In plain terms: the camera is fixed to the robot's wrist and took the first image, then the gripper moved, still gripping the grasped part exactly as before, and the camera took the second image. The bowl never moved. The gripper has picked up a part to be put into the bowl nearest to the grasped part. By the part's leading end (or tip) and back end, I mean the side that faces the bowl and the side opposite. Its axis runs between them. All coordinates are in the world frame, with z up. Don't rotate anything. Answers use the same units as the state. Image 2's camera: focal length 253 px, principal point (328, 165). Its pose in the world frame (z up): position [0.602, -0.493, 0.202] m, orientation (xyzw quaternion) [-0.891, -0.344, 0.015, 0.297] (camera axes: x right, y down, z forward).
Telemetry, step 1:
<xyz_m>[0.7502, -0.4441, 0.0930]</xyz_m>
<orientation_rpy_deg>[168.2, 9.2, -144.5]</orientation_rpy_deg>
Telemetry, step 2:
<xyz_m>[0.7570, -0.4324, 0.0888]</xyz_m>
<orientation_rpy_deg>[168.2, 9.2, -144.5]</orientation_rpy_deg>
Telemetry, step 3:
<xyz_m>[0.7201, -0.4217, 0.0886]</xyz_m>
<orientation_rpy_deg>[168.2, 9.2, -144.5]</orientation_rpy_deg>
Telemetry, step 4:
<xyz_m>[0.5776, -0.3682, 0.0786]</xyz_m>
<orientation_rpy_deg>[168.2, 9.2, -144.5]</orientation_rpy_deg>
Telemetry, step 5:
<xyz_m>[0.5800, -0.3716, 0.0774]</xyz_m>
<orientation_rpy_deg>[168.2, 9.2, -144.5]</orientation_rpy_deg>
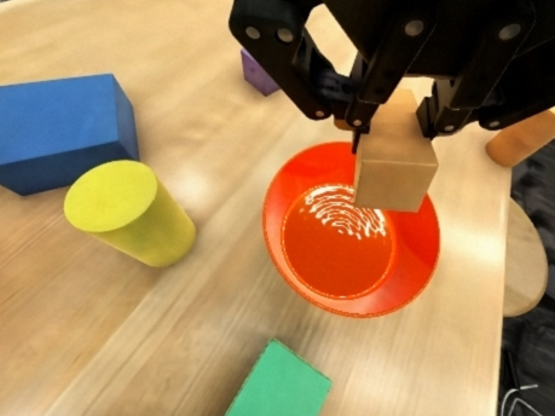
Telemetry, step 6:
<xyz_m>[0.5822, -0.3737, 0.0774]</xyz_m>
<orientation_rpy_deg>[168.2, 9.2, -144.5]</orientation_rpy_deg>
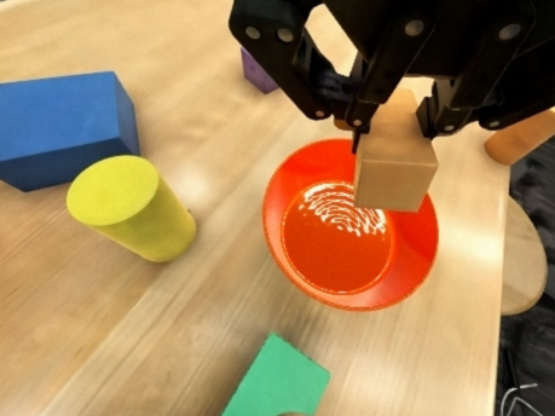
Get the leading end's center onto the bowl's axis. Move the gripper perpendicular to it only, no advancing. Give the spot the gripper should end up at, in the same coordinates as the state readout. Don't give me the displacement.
[0.5870, -0.4051, 0.0774]
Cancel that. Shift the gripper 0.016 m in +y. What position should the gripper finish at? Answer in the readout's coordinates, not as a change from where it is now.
[0.5822, -0.3577, 0.0774]
